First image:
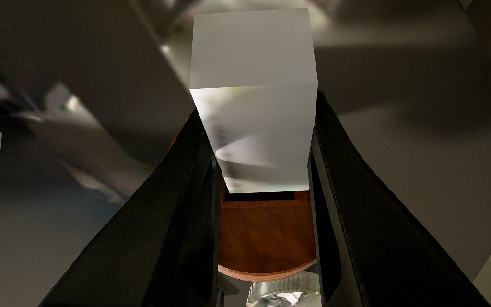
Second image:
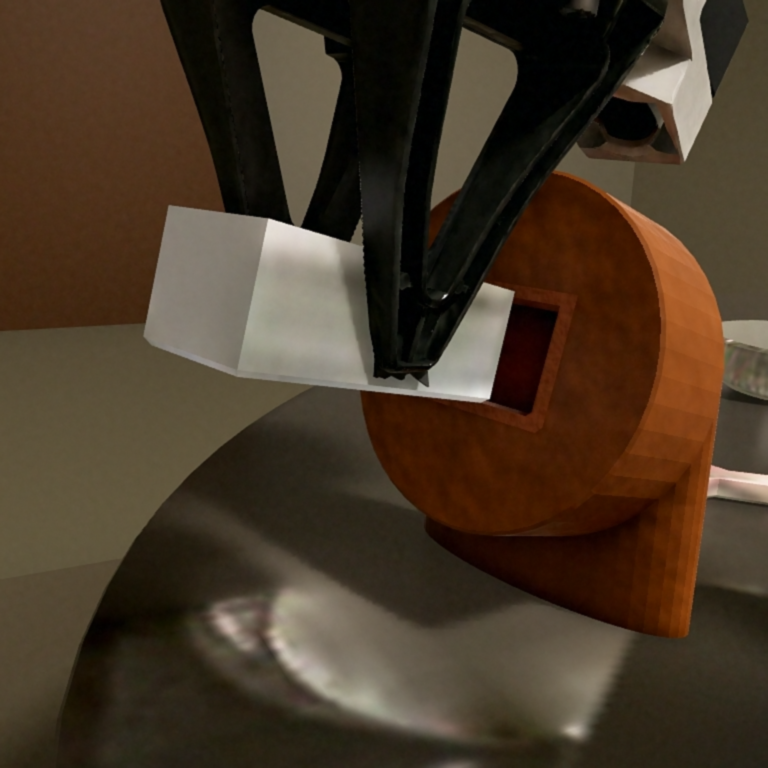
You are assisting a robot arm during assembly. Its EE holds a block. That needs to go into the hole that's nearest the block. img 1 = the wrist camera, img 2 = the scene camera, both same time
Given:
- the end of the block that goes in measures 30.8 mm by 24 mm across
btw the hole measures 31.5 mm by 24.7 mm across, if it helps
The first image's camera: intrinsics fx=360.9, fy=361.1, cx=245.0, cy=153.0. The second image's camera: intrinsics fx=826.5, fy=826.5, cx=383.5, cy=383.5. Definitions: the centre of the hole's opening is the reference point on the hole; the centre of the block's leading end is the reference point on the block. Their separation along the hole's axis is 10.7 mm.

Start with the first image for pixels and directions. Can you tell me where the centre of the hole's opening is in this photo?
(258, 172)
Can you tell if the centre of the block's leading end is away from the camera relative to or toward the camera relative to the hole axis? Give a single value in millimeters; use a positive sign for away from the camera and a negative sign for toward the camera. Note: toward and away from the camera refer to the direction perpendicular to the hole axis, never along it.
-0.2
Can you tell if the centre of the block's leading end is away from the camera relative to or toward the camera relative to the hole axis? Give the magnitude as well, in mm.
0.2 mm toward
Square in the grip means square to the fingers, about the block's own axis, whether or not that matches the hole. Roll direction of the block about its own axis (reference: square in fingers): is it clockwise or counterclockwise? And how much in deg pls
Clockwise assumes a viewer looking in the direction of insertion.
0.8° counterclockwise
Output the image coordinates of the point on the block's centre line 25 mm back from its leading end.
(267, 132)
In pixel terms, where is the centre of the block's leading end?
(267, 163)
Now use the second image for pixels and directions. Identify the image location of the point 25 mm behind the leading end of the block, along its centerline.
(367, 319)
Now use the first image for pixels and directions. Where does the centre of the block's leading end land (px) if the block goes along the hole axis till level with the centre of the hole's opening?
(267, 173)
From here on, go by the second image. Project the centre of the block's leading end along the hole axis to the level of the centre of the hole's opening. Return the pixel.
(476, 343)
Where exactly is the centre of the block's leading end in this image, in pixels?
(446, 335)
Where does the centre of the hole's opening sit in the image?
(488, 348)
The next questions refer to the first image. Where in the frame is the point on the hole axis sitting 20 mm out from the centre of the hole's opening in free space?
(258, 153)
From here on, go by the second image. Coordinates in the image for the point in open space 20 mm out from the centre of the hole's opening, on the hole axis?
(431, 332)
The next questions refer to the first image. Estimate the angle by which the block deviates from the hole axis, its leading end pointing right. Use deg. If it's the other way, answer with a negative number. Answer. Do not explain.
1.0
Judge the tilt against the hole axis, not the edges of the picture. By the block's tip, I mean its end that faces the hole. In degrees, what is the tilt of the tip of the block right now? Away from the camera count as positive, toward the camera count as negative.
-2.8°
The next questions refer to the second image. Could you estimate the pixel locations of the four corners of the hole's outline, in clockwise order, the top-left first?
(450, 285), (560, 305), (530, 417), (424, 385)
